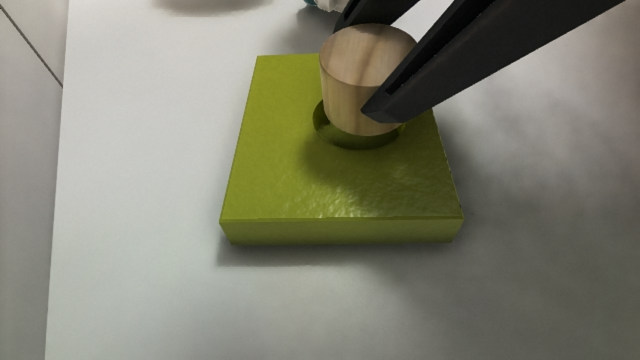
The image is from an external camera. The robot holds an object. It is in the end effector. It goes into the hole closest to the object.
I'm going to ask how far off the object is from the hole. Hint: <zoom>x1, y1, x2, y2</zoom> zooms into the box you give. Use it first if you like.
<zoom>250, 0, 460, 210</zoom>
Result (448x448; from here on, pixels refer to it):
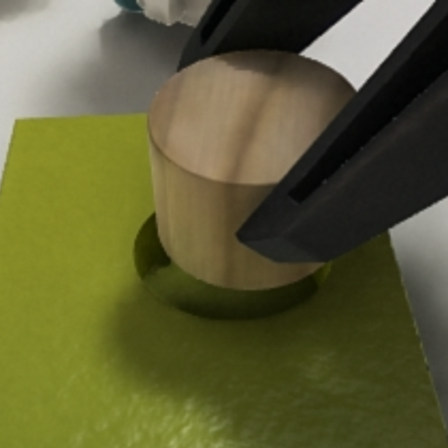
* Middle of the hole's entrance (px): (231, 248)
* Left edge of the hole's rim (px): (134, 244)
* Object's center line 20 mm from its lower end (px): (253, 120)
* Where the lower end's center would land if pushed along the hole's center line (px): (246, 261)

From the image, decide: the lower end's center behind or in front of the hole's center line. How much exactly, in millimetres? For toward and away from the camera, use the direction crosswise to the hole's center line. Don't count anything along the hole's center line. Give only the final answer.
In front, 3 mm

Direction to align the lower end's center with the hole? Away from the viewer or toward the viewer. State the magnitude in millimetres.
Away, 3 mm

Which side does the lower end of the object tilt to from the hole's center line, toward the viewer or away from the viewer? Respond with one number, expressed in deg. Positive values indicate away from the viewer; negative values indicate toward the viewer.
5

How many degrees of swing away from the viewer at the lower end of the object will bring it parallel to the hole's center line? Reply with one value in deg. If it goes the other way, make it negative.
-5

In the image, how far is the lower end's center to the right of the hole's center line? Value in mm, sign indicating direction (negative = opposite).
3

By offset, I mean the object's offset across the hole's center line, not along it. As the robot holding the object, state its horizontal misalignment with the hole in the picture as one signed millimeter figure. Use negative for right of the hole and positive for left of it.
-3 mm
